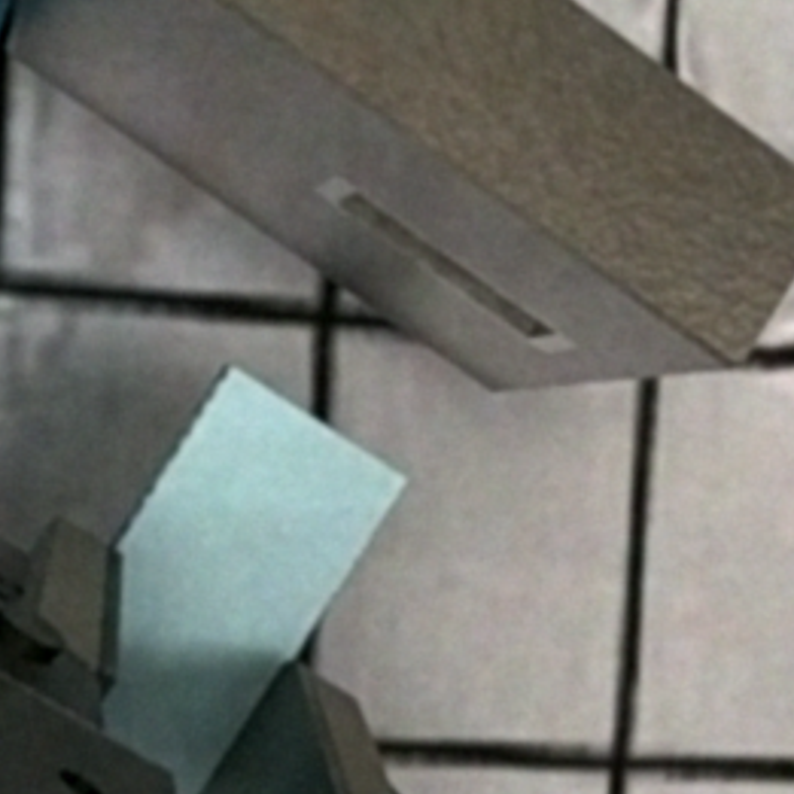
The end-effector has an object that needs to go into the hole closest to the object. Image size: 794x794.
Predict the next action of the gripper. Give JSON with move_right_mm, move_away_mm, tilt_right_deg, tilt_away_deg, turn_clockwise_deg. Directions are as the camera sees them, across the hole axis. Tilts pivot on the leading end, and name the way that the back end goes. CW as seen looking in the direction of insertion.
{"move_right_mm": 2.2, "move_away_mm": 5.3, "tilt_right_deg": 0, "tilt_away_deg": -6, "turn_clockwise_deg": -1}
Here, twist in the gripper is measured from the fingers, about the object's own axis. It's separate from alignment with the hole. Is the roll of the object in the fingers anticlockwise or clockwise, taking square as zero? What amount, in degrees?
Clockwise, 2°
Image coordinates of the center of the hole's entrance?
x=445, y=267
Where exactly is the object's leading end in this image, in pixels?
x=317, y=421
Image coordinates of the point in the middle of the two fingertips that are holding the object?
x=143, y=721
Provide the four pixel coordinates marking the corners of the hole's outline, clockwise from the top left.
x=334, y=202, x=356, y=191, x=558, y=333, x=528, y=339
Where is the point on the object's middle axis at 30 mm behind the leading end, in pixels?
x=137, y=703
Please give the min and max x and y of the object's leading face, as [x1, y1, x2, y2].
[224, 363, 409, 480]
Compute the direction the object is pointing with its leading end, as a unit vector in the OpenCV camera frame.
[0.53, -0.84, -0.04]
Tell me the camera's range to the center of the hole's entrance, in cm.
16.8 cm
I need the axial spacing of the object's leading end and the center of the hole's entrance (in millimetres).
19.5 mm
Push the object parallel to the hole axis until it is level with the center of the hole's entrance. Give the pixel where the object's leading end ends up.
x=433, y=241
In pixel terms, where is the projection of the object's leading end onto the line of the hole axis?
x=332, y=442
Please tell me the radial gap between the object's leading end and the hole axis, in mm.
5.8 mm
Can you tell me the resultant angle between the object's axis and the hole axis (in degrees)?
6°
